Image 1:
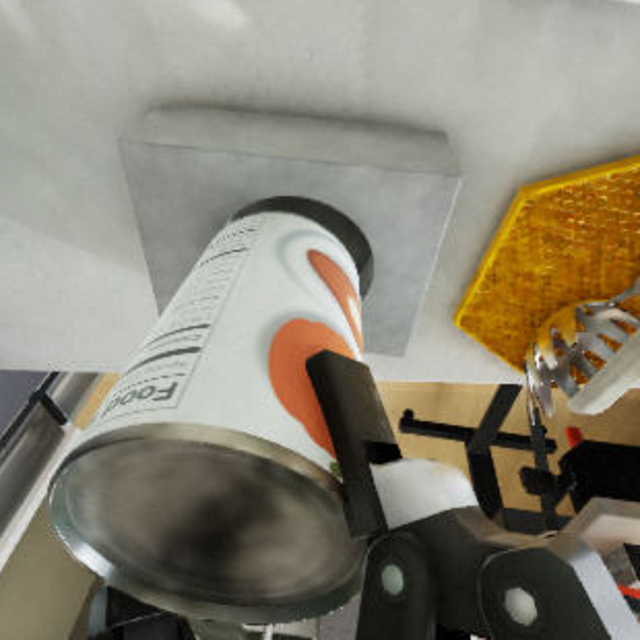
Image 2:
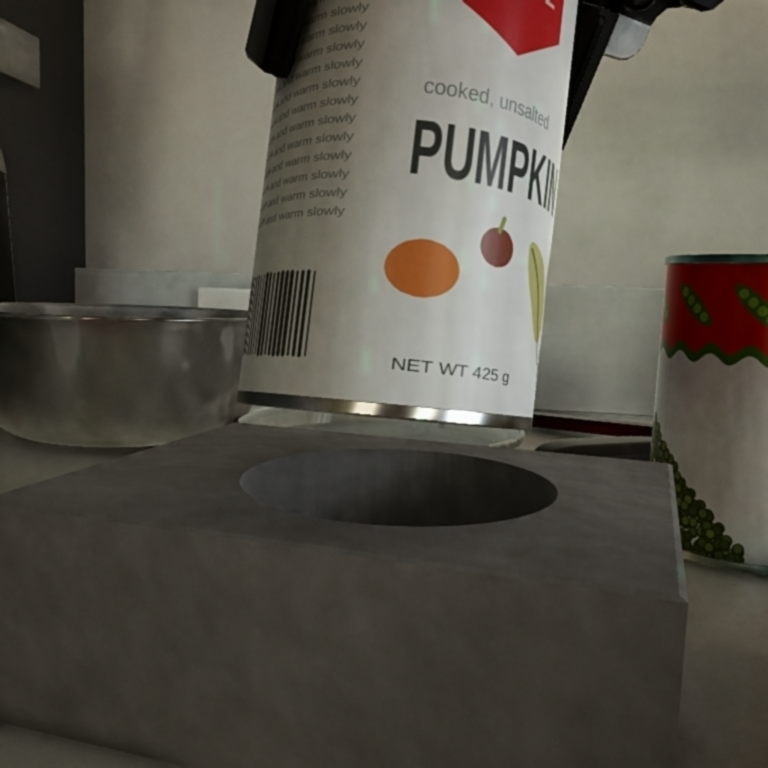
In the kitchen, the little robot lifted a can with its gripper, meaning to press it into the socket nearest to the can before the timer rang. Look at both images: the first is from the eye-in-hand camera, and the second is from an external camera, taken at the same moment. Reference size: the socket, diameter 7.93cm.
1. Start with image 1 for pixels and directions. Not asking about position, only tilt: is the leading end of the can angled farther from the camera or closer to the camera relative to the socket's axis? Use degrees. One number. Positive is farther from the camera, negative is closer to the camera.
10

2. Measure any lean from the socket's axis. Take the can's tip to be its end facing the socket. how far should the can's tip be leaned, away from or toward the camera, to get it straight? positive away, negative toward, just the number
-10°
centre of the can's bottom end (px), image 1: [279, 285]
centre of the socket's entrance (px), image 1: [294, 268]
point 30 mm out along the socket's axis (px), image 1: [284, 310]
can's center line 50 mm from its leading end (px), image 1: [259, 358]
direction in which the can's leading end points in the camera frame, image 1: [0.08, -0.48, 0.87]
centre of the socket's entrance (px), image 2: [398, 480]
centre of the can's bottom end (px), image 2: [383, 418]
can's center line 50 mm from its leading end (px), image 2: [405, 221]
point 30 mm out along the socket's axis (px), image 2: [403, 360]
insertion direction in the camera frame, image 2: [-0.04, 0.99, 0.12]
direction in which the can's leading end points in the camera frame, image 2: [-0.11, 0.99, -0.03]
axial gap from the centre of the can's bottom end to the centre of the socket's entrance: 15 mm
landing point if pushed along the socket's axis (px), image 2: [381, 477]
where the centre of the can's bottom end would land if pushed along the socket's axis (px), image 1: [284, 265]

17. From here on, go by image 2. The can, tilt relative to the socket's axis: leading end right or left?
left

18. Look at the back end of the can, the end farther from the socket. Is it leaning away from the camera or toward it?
Away

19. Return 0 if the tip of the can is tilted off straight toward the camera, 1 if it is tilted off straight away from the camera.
0
